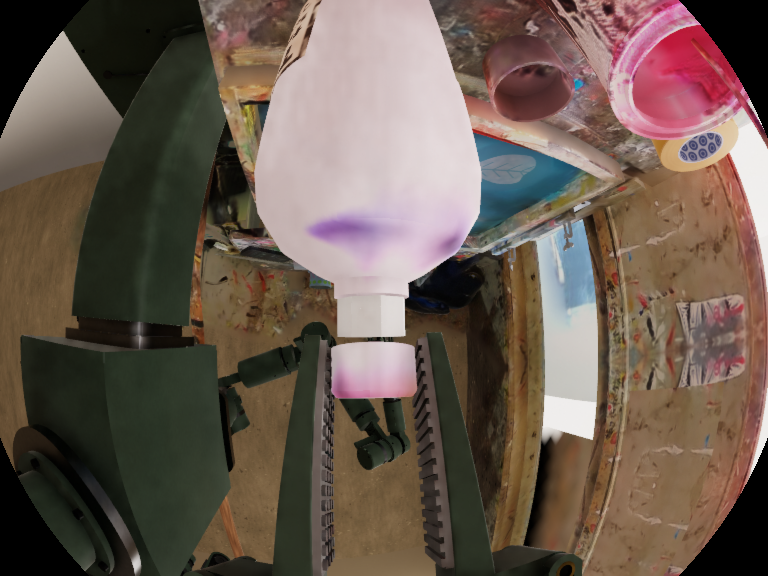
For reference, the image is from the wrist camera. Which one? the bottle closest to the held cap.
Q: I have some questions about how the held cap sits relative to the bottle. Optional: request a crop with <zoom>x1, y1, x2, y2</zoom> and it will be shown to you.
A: <zoom>320, 290, 460, 430</zoom>
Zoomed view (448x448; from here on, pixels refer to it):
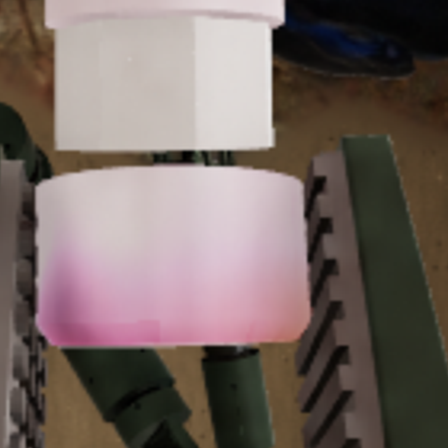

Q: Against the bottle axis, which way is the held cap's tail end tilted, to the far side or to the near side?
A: near side
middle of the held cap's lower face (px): (170, 191)
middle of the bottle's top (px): (167, 149)
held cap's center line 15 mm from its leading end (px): (173, 336)
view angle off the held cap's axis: 80°
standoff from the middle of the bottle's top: 4.5 mm
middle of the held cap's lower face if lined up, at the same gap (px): (167, 192)
